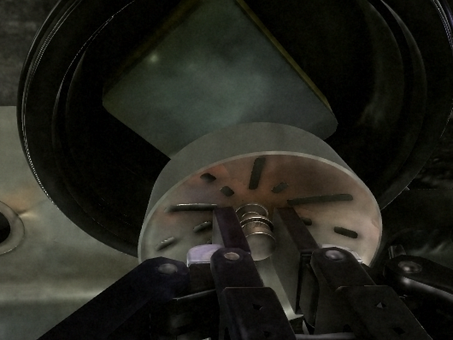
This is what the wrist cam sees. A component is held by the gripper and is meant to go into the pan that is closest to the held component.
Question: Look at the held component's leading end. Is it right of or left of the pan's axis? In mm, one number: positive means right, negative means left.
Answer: +0.1

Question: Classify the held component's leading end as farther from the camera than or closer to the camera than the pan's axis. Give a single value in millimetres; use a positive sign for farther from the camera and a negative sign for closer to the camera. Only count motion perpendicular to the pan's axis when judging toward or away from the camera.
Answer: +6.7

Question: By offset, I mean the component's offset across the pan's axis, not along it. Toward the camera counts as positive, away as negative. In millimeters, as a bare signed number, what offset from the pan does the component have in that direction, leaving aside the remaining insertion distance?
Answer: -6.7

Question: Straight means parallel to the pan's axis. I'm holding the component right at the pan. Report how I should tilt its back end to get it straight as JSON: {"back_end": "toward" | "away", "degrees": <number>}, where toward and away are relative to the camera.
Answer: {"back_end": "away", "degrees": 9}

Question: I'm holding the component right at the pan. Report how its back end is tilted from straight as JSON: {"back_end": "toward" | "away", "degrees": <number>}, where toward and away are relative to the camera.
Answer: {"back_end": "toward", "degrees": 9}

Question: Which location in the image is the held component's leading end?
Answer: [248, 210]

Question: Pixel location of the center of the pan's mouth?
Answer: [236, 154]

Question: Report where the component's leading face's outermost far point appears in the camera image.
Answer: [262, 276]

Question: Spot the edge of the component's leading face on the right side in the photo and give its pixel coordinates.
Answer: [350, 189]

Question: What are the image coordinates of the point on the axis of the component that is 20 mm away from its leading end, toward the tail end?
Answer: [256, 246]

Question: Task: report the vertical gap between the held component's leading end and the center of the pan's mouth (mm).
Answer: 26.1 mm

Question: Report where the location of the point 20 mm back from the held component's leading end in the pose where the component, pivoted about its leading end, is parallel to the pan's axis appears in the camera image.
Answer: [257, 252]

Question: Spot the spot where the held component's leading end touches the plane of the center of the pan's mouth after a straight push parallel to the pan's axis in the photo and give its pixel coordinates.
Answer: [239, 165]
